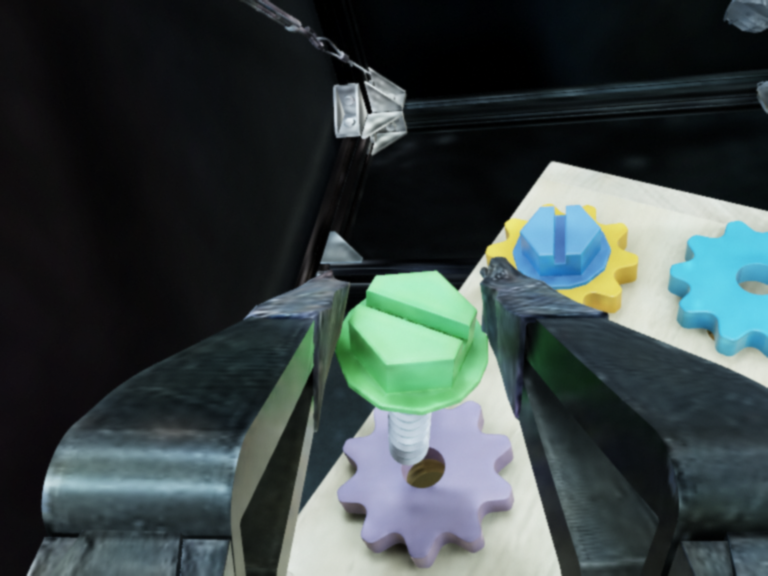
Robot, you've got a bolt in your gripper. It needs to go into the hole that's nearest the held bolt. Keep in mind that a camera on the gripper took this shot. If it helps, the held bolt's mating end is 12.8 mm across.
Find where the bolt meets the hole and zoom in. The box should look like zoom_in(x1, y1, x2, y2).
zoom_in(270, 320, 510, 560)
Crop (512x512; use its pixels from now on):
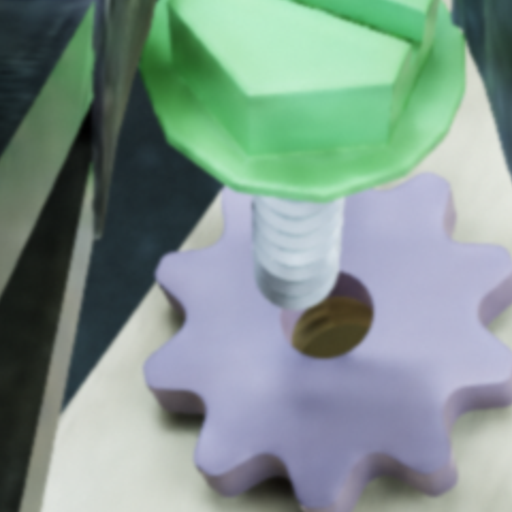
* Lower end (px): (295, 273)
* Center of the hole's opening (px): (326, 313)
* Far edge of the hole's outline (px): (310, 273)
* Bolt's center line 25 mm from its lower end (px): (299, 174)
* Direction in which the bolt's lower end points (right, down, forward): [0.01, 0.64, 0.77]
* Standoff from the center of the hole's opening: 19.9 mm
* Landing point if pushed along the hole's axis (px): (323, 339)
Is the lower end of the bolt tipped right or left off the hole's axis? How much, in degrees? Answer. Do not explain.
Left, 11.1°
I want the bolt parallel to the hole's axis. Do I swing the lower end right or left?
Right
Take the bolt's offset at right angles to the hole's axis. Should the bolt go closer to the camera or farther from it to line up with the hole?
Farther
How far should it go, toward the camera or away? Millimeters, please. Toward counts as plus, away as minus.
-3.6 mm
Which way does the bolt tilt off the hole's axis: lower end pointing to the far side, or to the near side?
Far side
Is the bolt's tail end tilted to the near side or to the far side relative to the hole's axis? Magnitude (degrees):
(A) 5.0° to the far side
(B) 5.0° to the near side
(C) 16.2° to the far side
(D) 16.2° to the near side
B
